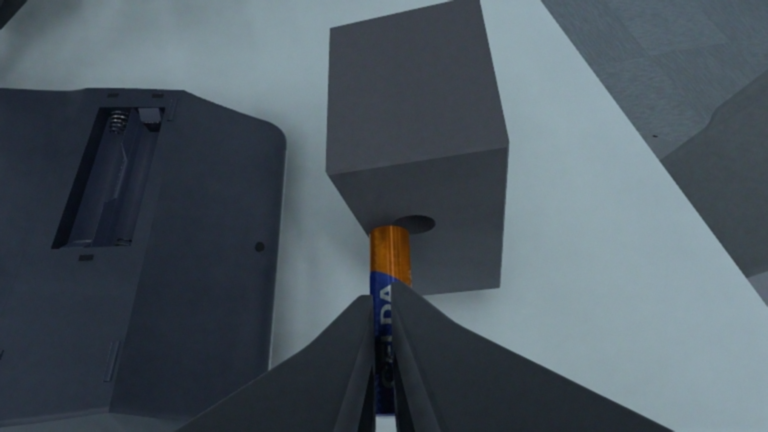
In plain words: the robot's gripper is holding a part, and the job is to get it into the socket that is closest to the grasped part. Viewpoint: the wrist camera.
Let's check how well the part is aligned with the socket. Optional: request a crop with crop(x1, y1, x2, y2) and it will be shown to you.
crop(320, 150, 490, 320)
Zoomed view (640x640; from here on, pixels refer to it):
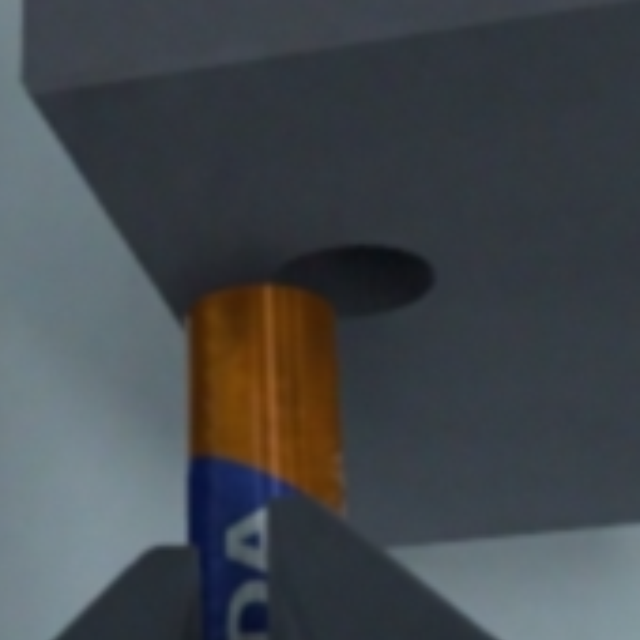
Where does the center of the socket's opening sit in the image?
(351, 283)
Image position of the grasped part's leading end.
(259, 298)
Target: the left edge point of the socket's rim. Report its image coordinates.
(267, 288)
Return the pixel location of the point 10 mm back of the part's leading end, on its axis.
(263, 435)
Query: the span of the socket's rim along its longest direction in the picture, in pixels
168 px
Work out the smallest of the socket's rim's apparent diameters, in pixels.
72 px
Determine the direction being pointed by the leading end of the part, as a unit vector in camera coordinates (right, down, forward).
[-0.02, -0.89, 0.45]
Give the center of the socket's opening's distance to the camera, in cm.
10.9 cm
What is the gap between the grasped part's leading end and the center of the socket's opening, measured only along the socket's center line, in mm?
0.0 mm
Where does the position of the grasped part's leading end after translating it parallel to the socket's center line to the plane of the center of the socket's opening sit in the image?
(259, 298)
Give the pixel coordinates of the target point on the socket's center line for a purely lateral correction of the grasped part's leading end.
(351, 283)
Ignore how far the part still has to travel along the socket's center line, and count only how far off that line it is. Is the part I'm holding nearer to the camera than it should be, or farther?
It's farther than it should be.
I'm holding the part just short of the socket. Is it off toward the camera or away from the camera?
It's off away from the camera.
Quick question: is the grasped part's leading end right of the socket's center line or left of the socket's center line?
left
